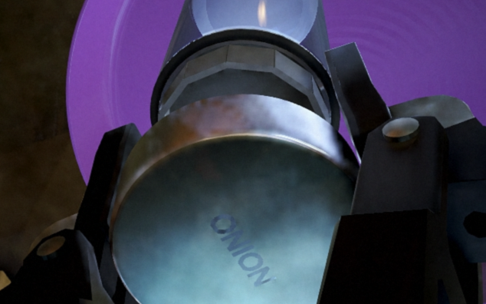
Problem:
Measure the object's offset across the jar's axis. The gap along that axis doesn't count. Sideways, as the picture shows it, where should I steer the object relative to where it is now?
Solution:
Further left
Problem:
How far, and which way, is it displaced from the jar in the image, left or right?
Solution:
0.9 mm right
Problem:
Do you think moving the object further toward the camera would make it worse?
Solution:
Yes
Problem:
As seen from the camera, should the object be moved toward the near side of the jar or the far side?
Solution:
far
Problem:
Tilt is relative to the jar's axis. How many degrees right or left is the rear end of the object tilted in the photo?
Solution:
4° right.
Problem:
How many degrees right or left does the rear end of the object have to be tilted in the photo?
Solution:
4° left.
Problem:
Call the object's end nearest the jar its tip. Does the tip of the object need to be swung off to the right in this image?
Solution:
Yes.
